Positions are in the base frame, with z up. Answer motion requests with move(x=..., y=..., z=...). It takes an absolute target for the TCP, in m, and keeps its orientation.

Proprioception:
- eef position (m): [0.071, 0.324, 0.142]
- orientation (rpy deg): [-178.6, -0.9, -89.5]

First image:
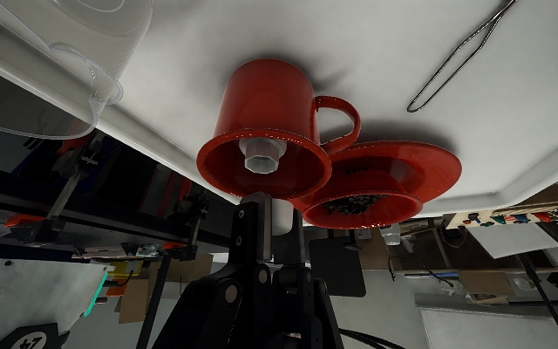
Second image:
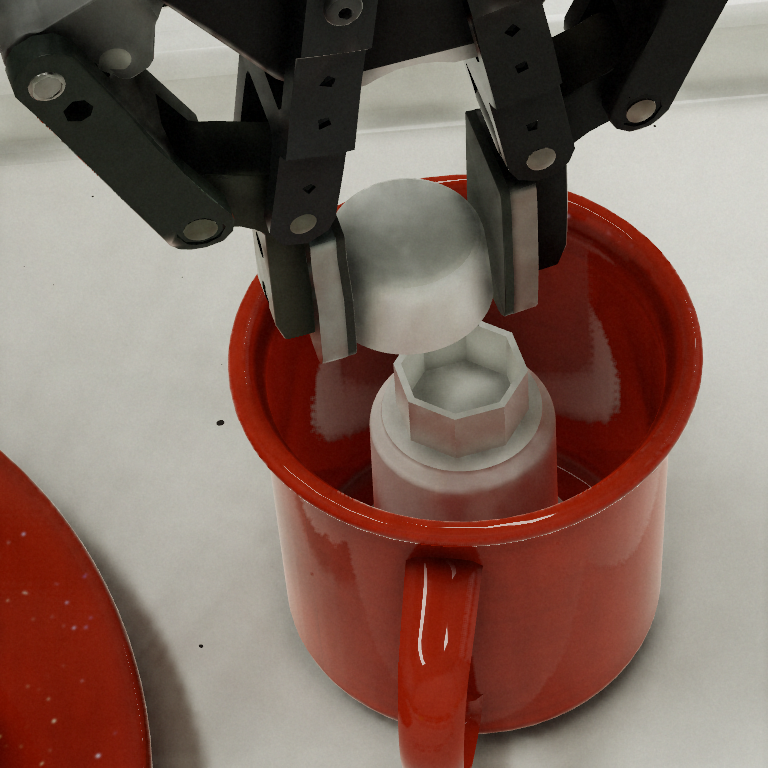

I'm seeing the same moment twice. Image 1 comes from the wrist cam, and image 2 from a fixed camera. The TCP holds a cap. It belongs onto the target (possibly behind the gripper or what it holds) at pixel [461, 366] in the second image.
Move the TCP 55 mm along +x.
move(x=0.126, y=0.324, z=0.142)

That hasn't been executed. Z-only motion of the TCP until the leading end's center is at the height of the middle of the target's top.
move(x=0.071, y=0.324, z=0.112)
